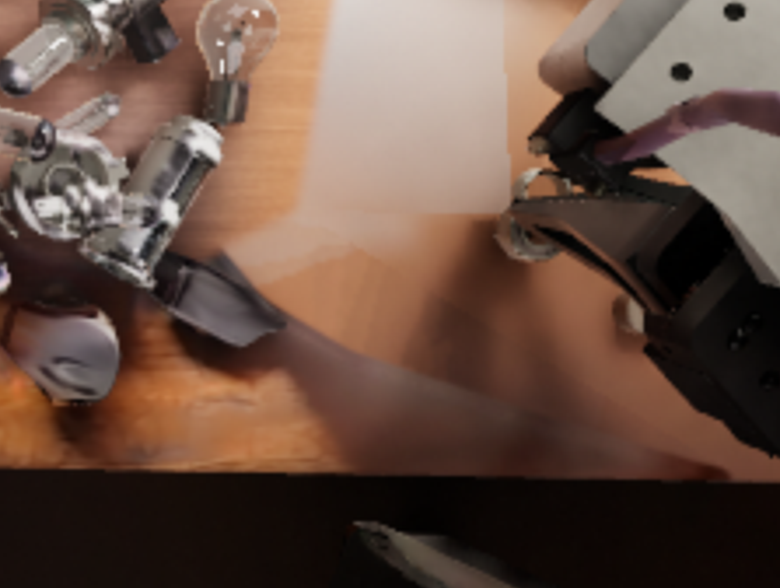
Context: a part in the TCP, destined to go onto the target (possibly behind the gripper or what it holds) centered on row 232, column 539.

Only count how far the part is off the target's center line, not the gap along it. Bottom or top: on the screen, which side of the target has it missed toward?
top
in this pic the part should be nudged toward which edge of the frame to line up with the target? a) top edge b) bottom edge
b
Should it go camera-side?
No.
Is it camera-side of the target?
Yes.
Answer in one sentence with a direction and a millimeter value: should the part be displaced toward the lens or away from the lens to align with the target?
It should be displaced 2 mm away from the lens.
